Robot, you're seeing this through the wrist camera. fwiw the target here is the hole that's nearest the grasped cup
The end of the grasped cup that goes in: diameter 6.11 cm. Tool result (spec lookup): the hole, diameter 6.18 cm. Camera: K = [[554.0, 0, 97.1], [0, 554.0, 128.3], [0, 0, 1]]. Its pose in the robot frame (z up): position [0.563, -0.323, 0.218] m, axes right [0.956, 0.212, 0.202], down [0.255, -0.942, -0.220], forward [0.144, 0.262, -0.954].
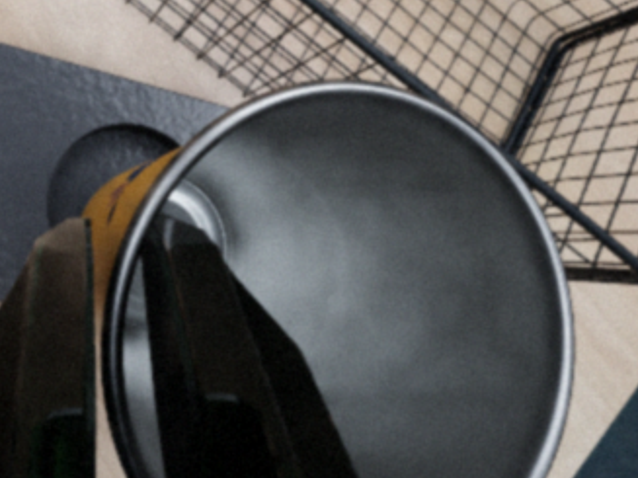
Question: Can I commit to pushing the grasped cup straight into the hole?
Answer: Not yet. Tilt the grasped cup's back end 8° toward the top of the picture, pivoting on its leading end. Move the grasped cup 17.0 mm toward the top of the picture and 4.4 mm to the near side. Then guide it straight in.

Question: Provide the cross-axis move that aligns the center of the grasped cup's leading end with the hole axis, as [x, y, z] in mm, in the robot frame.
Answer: [-10.8, 13.9, 0.0]

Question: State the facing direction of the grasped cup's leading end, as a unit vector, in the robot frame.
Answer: [-0.03, 0.14, -0.99]

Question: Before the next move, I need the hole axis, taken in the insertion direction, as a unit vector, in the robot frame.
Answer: [0.00, 0.00, -1.00]

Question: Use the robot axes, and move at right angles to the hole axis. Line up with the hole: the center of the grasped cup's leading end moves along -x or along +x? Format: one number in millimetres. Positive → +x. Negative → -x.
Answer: -10.8
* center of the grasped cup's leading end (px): [153, 248]
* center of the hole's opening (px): [130, 204]
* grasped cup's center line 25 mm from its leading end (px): [177, 259]
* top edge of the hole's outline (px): [114, 124]
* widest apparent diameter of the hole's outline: 169 px
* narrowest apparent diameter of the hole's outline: 160 px
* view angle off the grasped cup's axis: 19°
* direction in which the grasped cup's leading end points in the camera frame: [-0.20, 0.08, 0.98]

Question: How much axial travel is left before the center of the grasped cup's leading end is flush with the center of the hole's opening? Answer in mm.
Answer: Hard to tell at this size: about 0 to 9 mm. A closer look would settle it.
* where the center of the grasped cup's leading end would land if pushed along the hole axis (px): [150, 248]
